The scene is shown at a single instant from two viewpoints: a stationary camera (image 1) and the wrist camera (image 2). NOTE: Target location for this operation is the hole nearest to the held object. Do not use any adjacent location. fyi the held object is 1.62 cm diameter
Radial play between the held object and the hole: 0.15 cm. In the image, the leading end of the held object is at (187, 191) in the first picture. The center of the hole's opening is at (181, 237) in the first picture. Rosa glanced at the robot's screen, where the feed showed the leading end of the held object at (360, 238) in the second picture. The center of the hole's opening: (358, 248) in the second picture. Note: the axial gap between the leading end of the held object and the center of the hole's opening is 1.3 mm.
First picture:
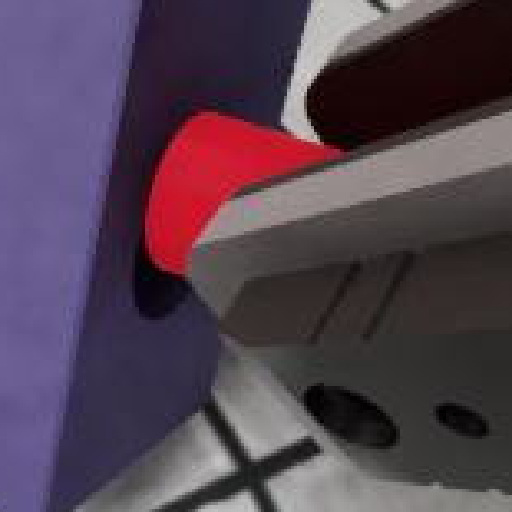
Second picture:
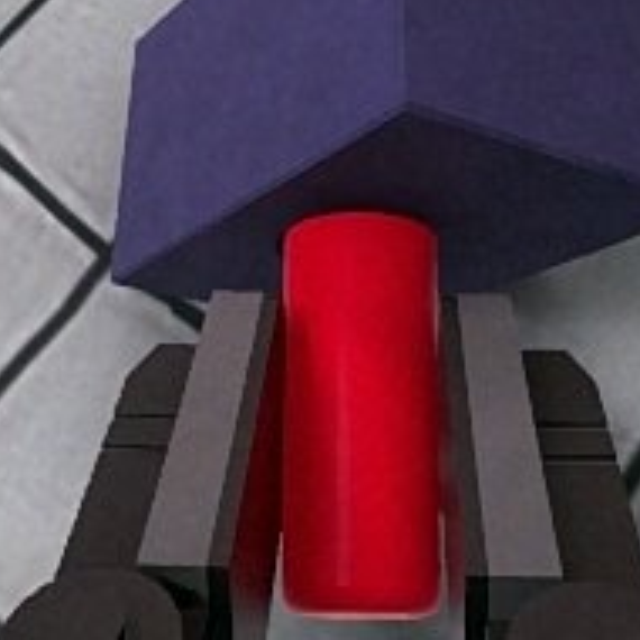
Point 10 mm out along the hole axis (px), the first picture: (266, 267)
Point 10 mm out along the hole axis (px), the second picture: (358, 336)
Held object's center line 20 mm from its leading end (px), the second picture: (360, 430)
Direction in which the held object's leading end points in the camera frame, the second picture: [0.02, -0.87, 0.49]
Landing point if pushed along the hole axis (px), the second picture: (360, 227)
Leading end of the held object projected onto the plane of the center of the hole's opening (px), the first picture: (176, 188)

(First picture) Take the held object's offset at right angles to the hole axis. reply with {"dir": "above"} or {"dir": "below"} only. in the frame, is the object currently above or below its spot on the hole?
{"dir": "above"}

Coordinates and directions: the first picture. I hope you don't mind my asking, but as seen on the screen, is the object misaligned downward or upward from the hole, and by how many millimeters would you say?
Upward, 4.7 mm

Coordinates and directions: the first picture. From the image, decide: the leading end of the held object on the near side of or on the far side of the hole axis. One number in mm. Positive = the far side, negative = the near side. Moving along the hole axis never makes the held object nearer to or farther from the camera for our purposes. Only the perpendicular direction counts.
-5.3

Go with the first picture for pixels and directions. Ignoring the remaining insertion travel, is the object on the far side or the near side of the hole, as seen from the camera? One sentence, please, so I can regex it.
It is on the near side.

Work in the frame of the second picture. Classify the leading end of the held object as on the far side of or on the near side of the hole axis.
Near side

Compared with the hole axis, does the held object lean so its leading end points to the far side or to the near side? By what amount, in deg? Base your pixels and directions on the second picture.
0.0 degrees

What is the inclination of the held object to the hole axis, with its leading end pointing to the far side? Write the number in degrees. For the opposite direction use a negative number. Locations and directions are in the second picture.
0.0
